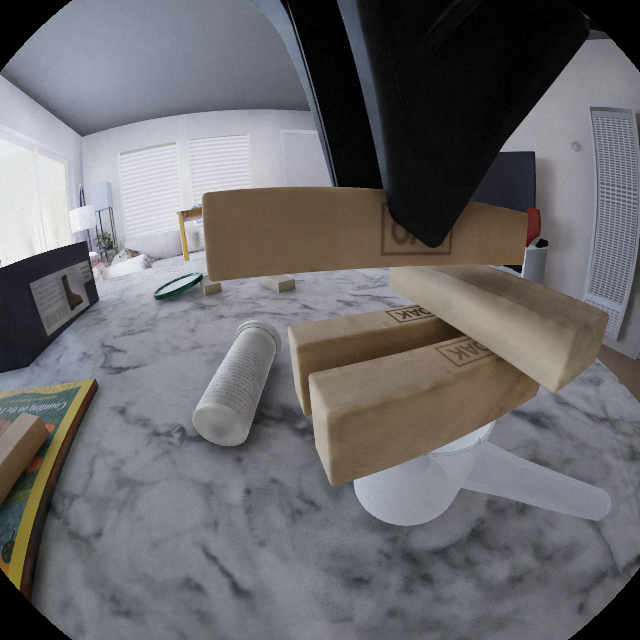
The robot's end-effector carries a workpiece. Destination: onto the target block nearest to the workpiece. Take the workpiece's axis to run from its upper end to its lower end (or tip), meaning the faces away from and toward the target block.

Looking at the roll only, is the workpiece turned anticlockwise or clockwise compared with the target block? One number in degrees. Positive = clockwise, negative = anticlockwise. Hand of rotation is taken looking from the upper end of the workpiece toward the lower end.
0
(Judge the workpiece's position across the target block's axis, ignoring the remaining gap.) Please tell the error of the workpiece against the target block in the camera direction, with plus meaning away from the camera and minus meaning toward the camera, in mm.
-10.8 mm
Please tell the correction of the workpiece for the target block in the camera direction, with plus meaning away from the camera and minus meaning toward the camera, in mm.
+10.8 mm
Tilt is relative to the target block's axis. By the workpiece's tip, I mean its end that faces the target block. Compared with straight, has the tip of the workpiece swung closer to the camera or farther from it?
closer
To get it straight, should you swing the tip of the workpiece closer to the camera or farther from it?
farther
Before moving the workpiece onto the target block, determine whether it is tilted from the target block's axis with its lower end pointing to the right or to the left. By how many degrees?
Left, 2°
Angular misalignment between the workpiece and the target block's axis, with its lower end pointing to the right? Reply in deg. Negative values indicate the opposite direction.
-2
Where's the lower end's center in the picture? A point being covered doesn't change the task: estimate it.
x=386, y=256
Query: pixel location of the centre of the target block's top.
x=364, y=321
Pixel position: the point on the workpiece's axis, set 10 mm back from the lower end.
x=387, y=213
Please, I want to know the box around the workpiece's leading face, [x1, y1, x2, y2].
[207, 249, 524, 283]
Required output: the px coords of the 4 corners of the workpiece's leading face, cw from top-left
x=218, y=259, x=464, y=249, x=524, y=265, x=207, y=283
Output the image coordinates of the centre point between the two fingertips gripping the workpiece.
x=380, y=227
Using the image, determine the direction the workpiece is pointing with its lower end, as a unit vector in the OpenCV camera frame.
[0.02, 0.93, 0.37]
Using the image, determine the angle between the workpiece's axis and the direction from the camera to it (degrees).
81°
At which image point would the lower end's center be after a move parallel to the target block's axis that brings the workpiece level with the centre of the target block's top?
x=384, y=339
